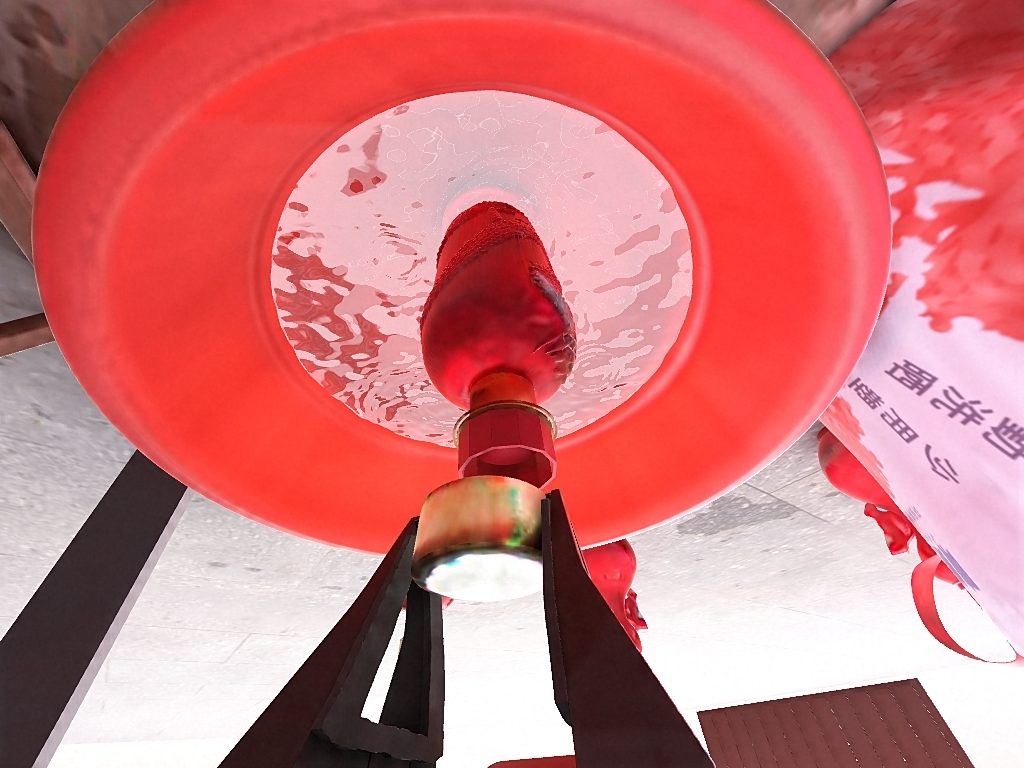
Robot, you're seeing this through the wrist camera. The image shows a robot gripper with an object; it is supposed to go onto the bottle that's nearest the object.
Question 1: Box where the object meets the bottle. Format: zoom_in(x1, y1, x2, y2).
zoom_in(330, 370, 610, 650)
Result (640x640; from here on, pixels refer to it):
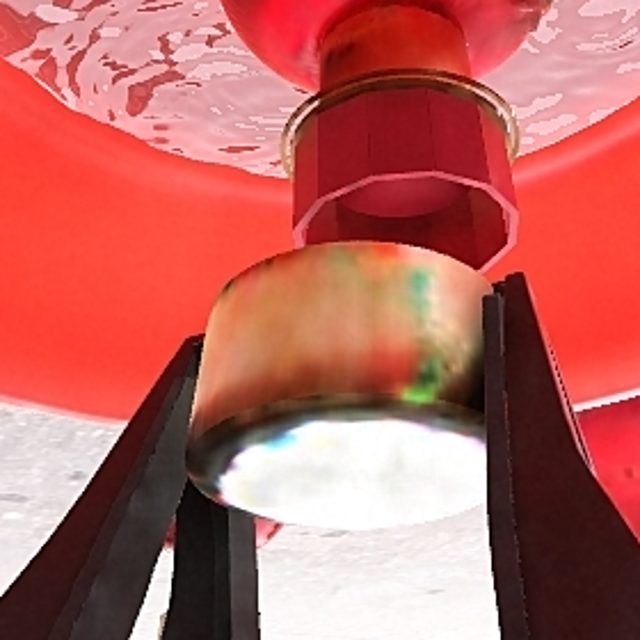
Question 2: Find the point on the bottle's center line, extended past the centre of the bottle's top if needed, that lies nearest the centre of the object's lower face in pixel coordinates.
[414, 338]
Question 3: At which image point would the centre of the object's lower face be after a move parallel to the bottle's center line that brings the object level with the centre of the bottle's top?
[354, 219]
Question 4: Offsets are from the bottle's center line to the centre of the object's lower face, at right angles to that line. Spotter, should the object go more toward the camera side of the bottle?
No
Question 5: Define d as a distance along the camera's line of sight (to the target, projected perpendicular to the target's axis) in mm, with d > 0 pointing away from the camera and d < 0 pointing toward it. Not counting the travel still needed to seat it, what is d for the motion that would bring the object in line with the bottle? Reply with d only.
7.1
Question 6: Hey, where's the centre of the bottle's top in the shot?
[406, 238]
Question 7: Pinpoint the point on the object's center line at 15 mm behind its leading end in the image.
[358, 418]
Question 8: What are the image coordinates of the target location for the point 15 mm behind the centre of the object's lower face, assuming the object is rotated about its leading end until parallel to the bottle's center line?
[361, 420]
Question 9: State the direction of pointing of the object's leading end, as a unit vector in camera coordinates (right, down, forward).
[-0.05, -0.68, 0.73]
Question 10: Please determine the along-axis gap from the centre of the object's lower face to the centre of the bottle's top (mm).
18.5
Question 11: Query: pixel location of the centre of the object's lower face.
[358, 322]
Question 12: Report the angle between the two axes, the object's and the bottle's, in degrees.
3
